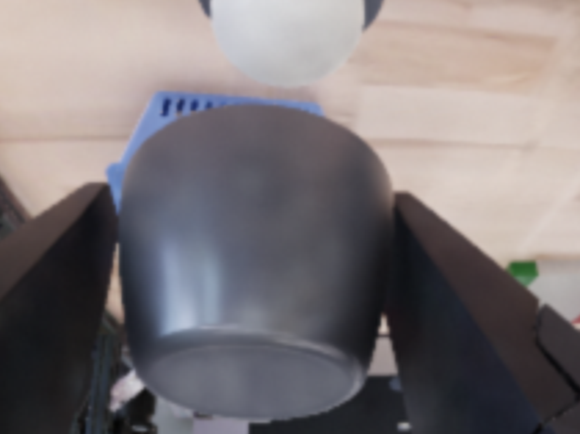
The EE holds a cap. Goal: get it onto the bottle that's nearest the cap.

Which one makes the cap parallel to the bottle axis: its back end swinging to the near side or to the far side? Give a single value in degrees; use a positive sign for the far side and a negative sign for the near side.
+11
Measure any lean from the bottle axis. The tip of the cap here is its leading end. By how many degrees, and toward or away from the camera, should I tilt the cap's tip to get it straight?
11 degrees, toward the camera.
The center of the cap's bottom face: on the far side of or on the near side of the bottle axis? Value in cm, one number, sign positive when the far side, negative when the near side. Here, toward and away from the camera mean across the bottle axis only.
+0.06
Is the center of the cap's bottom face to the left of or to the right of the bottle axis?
Left
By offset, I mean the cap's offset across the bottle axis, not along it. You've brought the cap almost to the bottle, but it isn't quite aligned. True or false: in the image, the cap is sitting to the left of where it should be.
True
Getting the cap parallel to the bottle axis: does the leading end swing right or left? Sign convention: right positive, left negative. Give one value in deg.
+1
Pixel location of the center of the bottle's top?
[285, 64]
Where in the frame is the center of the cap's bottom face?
[256, 209]
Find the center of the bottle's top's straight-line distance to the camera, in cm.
11.0 cm
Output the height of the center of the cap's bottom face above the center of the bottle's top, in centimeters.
3.31
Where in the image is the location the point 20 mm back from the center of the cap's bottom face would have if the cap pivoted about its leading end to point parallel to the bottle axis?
[250, 325]
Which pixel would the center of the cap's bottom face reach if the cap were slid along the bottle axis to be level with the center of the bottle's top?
[265, 65]
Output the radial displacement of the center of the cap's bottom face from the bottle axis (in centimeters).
0.42
